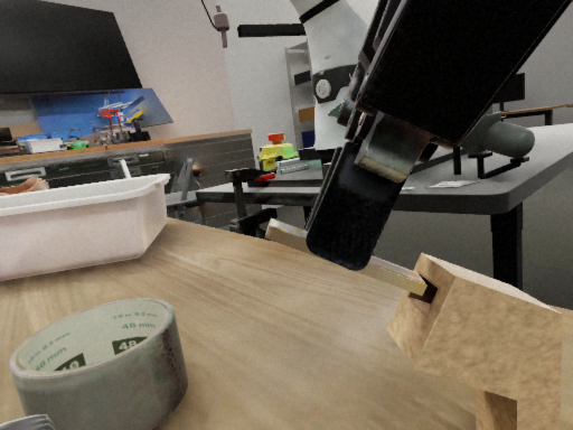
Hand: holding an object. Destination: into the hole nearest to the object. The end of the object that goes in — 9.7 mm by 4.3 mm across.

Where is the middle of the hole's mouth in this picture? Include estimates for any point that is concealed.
(422, 292)
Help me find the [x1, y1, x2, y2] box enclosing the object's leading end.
[415, 273, 427, 296]
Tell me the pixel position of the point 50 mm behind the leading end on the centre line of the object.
(286, 234)
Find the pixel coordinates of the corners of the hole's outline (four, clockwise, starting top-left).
(418, 273), (438, 288), (426, 314), (408, 296)
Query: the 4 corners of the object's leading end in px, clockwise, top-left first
(420, 273), (427, 285), (422, 296), (415, 283)
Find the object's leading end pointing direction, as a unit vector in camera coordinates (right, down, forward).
[0.94, 0.35, 0.03]
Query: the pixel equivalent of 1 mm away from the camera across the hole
1.5
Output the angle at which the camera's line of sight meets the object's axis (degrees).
66 degrees
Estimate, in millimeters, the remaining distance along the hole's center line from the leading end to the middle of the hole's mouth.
4 mm
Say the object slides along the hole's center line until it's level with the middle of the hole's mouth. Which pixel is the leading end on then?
(430, 287)
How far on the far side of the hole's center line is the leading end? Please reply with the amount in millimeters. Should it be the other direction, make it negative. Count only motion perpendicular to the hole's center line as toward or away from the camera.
-4
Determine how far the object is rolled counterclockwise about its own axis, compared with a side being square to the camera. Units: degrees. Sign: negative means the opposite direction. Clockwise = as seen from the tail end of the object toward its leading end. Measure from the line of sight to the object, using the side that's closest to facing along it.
-20
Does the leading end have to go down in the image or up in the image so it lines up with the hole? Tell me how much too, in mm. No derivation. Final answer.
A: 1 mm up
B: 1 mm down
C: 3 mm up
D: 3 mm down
D
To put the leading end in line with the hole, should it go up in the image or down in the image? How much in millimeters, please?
Down, 3 mm
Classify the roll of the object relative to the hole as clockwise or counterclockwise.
Clockwise
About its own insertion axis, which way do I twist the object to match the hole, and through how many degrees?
Counterclockwise, through 9 degrees.
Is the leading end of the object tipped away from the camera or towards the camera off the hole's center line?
Towards
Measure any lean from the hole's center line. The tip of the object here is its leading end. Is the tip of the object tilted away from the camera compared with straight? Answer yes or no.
no
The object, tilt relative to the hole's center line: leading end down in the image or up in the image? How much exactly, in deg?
Down, 1 degree
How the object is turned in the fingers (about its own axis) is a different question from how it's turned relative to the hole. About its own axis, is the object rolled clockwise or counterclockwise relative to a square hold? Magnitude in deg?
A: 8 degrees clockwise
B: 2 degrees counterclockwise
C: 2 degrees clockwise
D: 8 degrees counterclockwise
A
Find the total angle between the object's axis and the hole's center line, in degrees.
7 degrees
